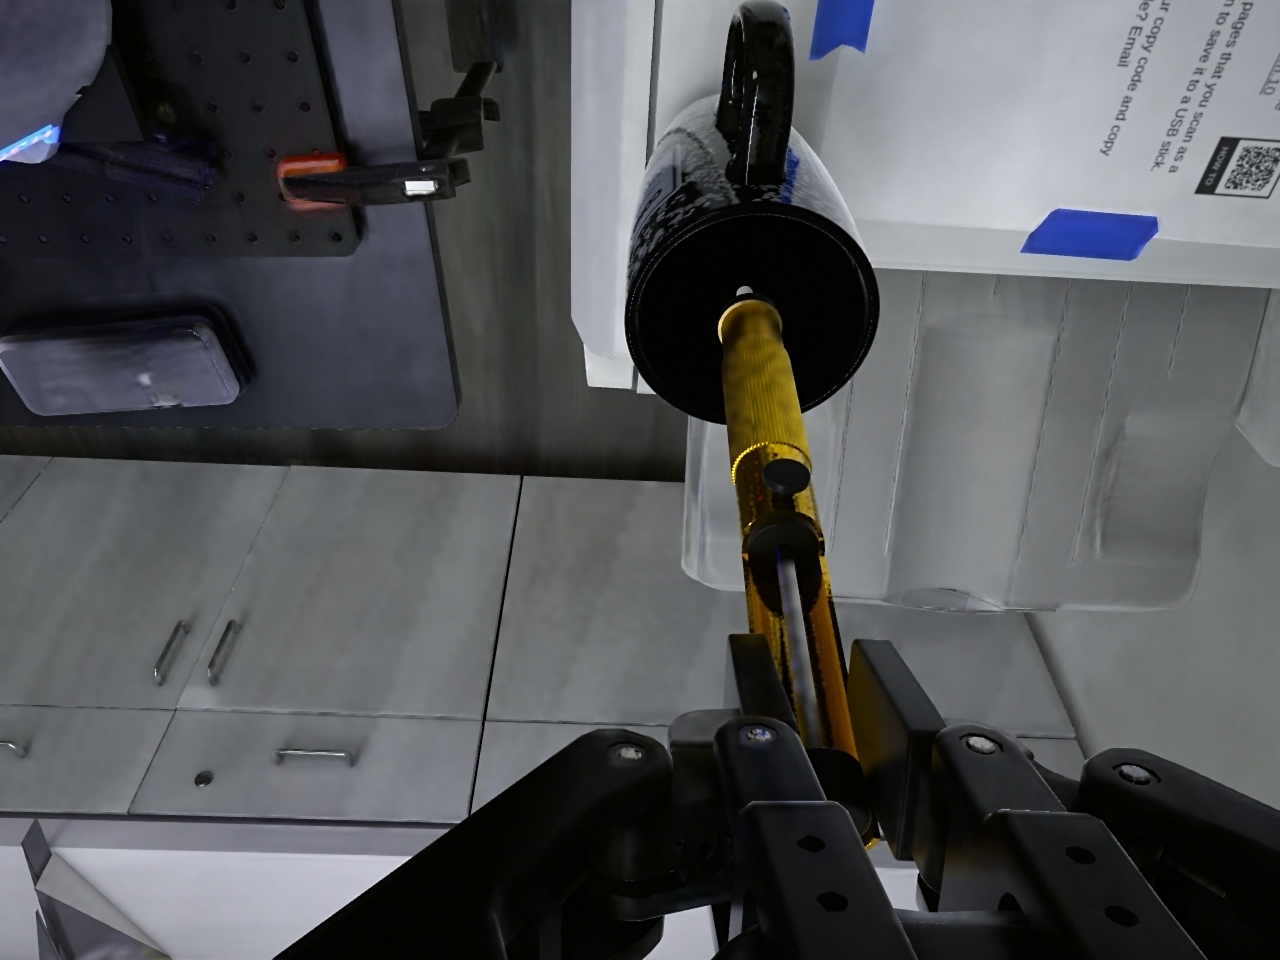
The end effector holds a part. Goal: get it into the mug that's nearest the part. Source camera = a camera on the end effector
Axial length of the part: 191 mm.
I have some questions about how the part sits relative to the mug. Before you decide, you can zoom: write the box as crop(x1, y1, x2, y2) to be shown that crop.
crop(470, 0, 1030, 560)
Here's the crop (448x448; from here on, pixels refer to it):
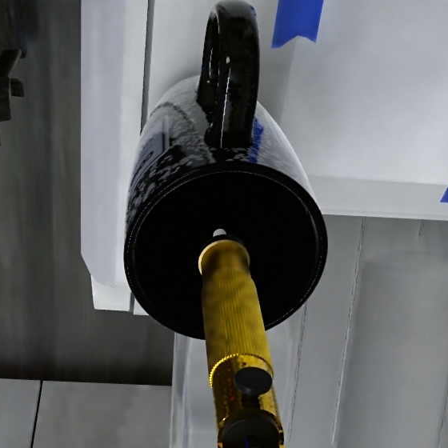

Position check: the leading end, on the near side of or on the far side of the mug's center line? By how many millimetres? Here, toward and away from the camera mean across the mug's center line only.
Near side, 14.3 mm

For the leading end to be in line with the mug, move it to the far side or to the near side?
Far side

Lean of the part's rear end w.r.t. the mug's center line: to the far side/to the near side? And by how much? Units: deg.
Near side, 1°
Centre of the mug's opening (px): (224, 261)
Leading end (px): (219, 234)
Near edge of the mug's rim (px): (210, 173)
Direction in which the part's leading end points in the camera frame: [0.02, -0.63, 0.78]
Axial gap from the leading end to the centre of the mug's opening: 2.0 mm
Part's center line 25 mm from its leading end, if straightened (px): (224, 265)
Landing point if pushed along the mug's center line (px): (219, 232)
